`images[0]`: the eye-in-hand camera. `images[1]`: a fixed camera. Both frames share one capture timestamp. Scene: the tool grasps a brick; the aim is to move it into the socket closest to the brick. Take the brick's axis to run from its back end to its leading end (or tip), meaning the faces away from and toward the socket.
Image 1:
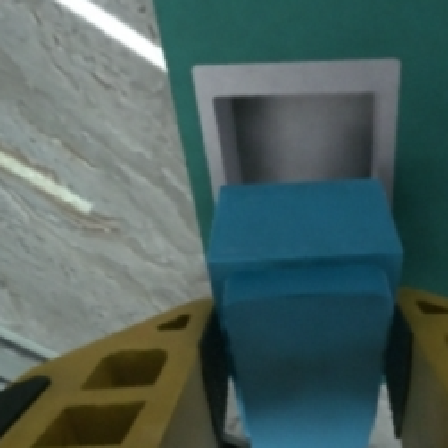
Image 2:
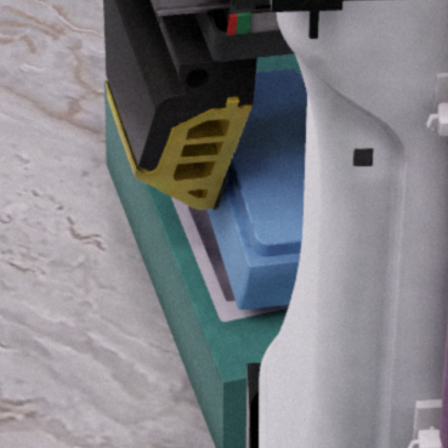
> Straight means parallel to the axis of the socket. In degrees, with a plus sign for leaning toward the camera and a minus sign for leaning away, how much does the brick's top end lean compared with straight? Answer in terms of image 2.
+5°
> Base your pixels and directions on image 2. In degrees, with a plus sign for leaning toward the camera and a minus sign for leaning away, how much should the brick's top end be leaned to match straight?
-5°
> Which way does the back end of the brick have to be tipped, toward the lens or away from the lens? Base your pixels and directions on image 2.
Away from the lens
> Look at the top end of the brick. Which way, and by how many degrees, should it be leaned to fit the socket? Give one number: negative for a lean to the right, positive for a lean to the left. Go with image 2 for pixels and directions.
+8°
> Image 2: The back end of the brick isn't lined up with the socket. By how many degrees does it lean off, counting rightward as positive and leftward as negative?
+8°
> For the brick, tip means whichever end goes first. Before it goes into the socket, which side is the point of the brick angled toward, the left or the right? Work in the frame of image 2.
It's angled toward the left.
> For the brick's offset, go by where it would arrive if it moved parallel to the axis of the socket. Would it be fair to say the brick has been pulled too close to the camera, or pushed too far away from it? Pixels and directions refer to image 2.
pulled
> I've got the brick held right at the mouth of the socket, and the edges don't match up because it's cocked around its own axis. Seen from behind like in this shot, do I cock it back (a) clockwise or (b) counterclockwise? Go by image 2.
b
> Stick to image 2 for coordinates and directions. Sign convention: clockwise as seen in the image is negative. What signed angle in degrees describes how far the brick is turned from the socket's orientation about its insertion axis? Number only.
-2
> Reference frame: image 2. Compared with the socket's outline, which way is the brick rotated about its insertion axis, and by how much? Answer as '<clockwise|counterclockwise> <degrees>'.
clockwise 2
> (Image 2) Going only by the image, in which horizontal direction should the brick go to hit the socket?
Leftward
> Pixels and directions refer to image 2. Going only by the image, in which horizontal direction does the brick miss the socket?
Rightward
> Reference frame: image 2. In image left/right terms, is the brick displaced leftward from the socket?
No
